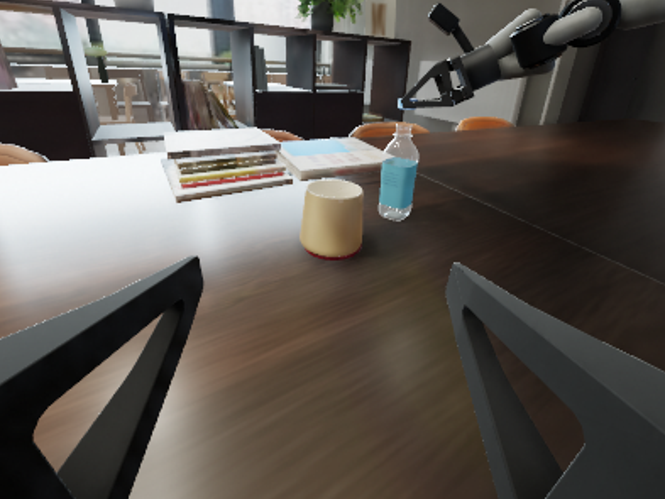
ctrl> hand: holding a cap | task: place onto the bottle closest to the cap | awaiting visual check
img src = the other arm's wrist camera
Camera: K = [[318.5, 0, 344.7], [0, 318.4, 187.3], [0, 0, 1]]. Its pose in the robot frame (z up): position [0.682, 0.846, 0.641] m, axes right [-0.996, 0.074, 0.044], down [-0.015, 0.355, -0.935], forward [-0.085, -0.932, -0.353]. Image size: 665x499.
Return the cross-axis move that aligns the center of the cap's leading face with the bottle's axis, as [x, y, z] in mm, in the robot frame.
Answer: [3.7, 5.6, 0.0]
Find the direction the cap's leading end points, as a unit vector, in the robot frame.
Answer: [0.00, 0.01, -1.00]
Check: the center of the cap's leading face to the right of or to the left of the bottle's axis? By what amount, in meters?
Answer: Can't tell exactly from this view: somewhere between 0.0040 m left and 0.0080 m right. I'd look again from closer, or from another side.
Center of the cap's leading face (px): (407, 108)
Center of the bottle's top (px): (403, 125)
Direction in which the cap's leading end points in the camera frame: [-0.04, 0.94, 0.34]
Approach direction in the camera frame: [-0.04, 0.93, 0.35]
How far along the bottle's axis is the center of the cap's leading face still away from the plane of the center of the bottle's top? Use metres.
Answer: Unclear at this size: roughly 0.0000 to 0.0390 m. A closer look would help.
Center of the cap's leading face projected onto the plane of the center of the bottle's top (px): (405, 124)
